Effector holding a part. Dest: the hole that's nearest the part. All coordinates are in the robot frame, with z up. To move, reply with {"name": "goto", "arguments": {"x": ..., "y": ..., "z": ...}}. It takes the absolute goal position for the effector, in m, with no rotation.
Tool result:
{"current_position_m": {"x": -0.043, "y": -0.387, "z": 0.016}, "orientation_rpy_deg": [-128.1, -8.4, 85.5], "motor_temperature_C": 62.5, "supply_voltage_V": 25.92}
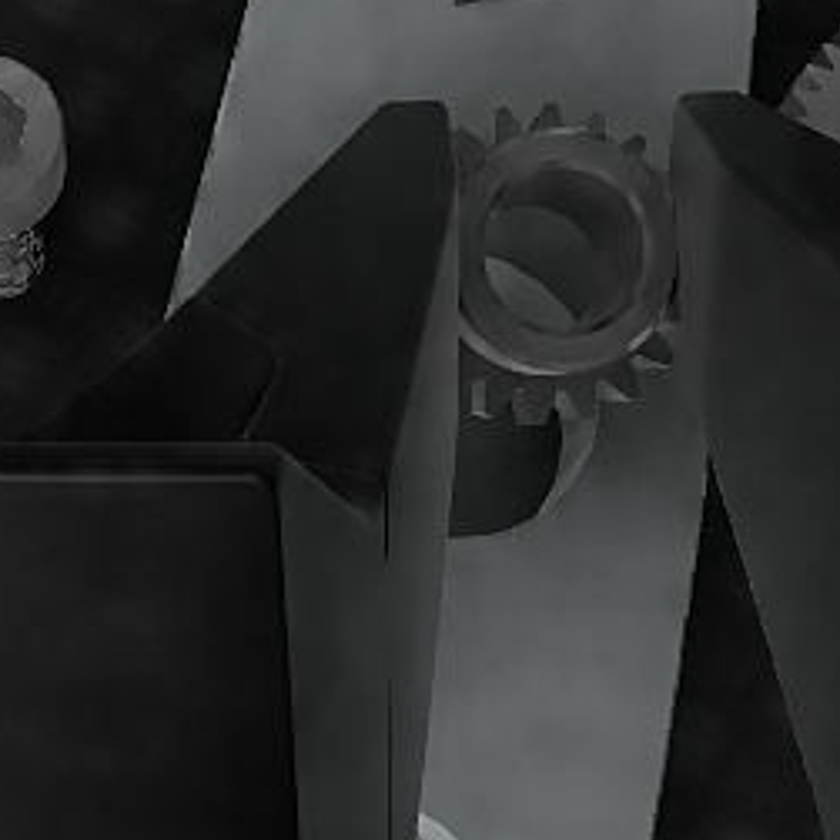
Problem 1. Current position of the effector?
{"x": -0.043, "y": -0.387, "z": 0.016}
